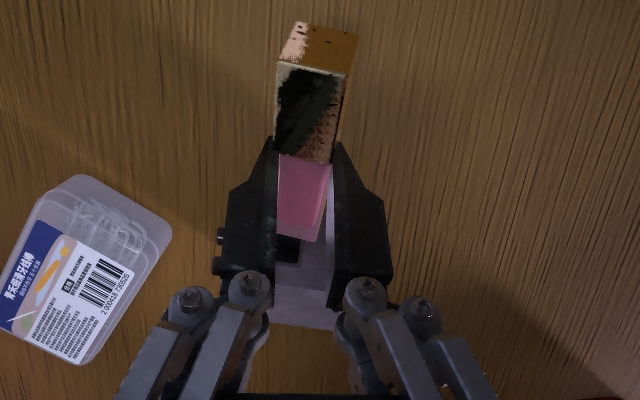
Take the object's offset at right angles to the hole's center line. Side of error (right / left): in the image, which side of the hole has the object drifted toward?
Right
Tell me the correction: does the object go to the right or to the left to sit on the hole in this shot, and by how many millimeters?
To the left, 9.3 millimeters
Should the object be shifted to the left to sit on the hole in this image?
Yes
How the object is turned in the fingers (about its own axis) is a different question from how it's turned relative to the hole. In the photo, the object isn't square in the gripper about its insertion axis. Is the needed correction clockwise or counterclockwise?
Counterclockwise
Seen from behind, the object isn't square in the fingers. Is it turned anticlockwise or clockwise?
clockwise
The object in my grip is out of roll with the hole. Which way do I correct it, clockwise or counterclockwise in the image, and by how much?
Counterclockwise, by 6°.
